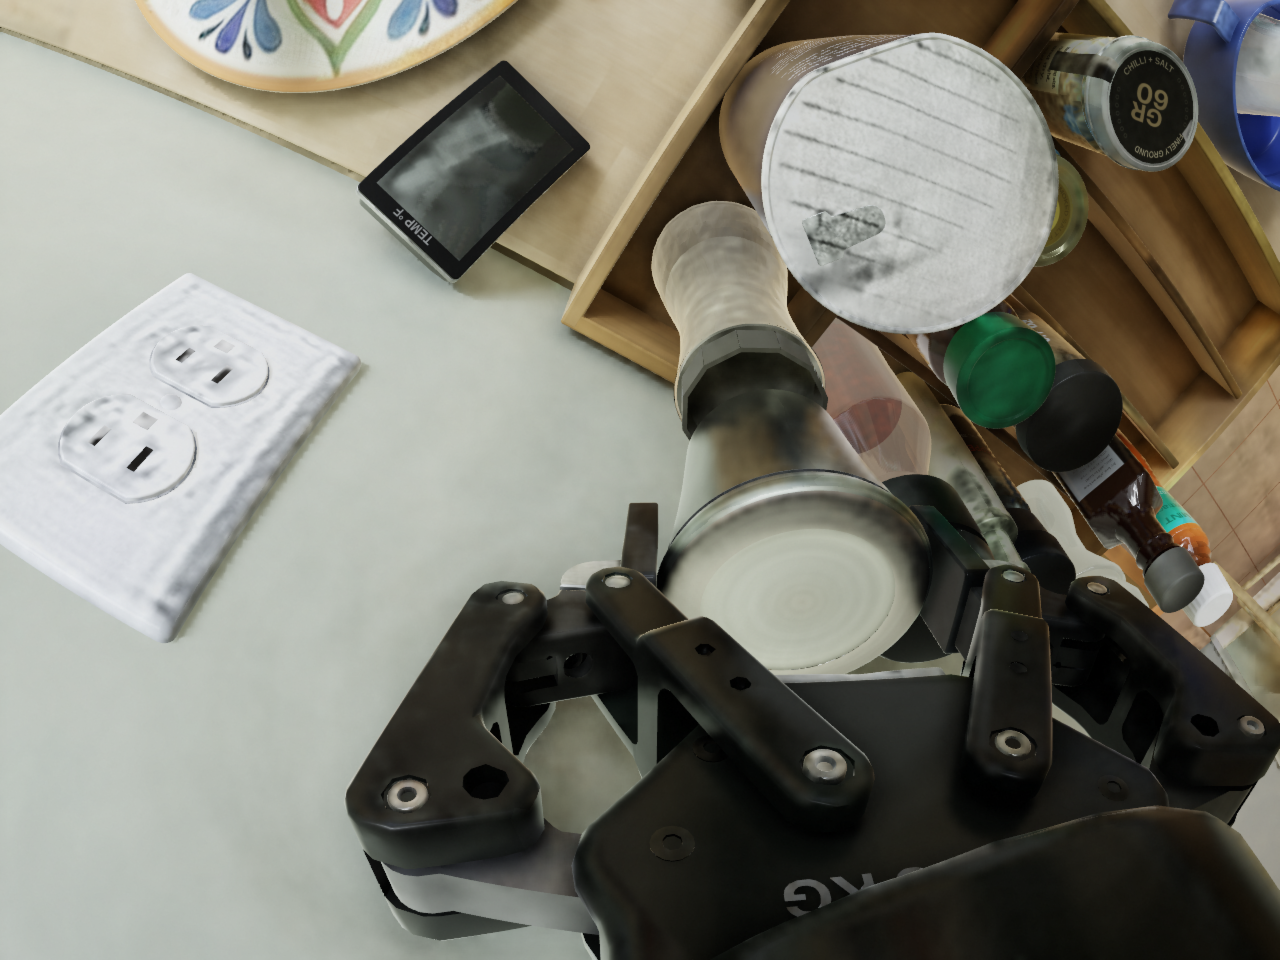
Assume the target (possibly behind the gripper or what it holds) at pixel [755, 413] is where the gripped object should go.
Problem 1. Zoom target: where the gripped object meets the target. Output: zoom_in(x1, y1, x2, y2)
zoom_in(590, 230, 980, 620)
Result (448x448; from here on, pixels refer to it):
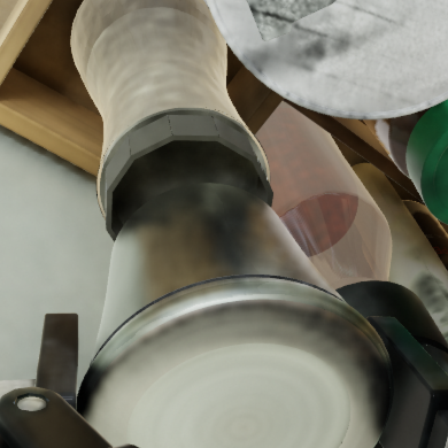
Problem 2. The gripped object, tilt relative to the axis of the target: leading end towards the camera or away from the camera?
Away
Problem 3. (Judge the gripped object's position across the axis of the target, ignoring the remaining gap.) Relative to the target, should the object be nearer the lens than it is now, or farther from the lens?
Nearer
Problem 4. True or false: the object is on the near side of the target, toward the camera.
False
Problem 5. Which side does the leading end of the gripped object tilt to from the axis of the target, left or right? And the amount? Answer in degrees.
1 degree left
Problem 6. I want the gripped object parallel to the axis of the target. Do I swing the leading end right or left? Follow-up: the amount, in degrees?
1 degree right
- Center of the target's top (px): [189, 211]
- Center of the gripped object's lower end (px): [201, 264]
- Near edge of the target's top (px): [172, 135]
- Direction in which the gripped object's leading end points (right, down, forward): [0.03, -0.56, 0.83]
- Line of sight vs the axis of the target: 32 degrees
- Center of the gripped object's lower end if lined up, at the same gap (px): [191, 220]
